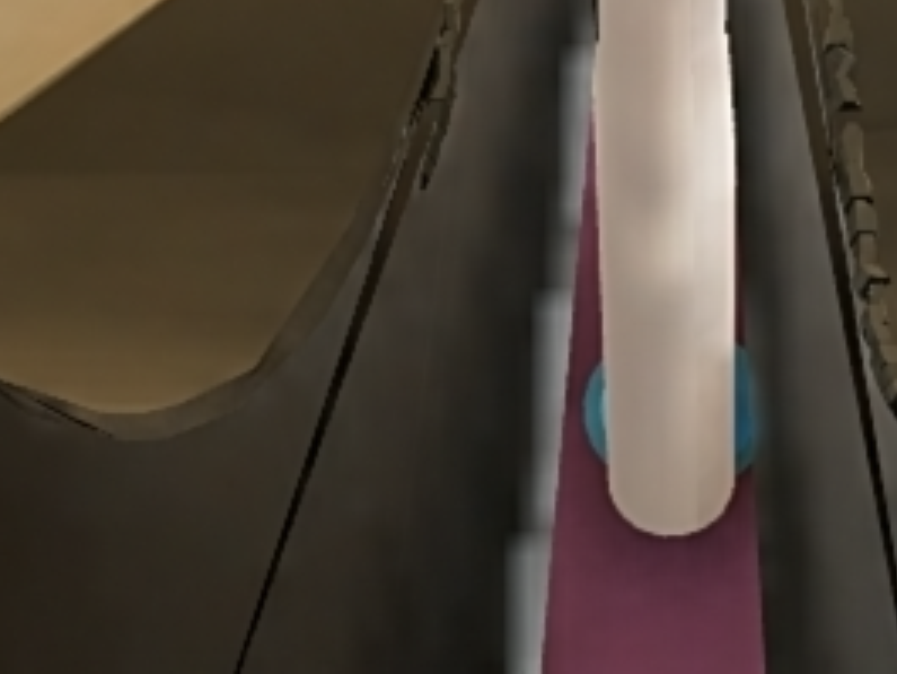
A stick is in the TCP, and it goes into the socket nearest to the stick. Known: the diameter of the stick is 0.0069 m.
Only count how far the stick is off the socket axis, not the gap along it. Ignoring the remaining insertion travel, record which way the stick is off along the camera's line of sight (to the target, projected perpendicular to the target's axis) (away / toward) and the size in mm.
Toward, 6.2 mm

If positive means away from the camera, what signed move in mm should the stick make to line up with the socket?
+6.2 mm

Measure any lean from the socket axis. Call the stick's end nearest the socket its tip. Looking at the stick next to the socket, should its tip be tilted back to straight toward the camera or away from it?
Its tip should be tilted back away from the camera.

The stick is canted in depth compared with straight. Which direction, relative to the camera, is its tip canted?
Toward the camera
